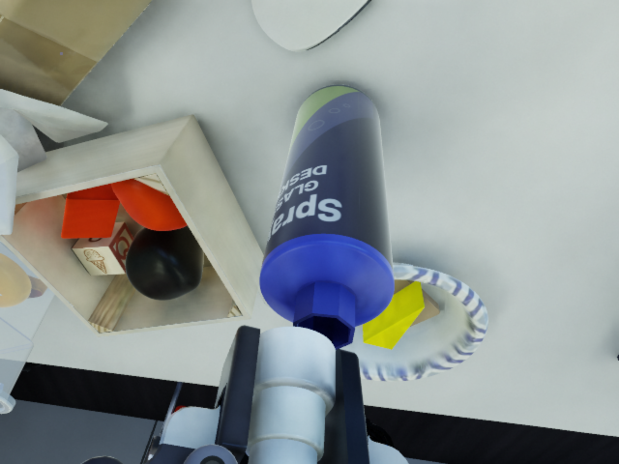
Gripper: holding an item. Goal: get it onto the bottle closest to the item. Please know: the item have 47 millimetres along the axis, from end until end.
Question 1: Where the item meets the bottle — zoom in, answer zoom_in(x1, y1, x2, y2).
zoom_in(170, 224, 410, 464)
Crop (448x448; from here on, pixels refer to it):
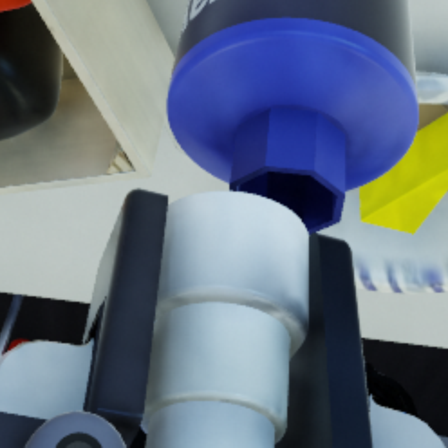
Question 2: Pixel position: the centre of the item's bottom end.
[229, 238]
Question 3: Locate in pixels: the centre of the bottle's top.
[286, 203]
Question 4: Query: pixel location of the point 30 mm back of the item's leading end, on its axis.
[214, 421]
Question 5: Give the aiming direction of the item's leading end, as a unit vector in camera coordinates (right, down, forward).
[0.04, -0.65, 0.76]
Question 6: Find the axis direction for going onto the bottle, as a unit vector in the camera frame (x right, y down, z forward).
[0.08, -0.65, 0.75]
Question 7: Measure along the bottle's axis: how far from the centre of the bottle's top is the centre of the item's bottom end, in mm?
10 mm
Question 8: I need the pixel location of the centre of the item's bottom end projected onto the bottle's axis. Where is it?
[283, 250]
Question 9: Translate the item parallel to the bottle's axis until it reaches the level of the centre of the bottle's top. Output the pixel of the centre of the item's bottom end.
[235, 192]
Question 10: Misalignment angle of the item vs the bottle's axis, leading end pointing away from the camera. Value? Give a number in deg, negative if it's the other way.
1
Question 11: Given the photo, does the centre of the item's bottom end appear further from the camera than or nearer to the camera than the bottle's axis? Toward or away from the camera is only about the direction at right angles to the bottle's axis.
Nearer
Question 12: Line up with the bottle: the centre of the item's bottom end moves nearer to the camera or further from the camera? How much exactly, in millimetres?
Further, 2 mm
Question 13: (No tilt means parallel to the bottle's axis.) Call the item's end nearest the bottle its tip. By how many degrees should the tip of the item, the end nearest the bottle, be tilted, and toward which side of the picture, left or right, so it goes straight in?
2° to the right
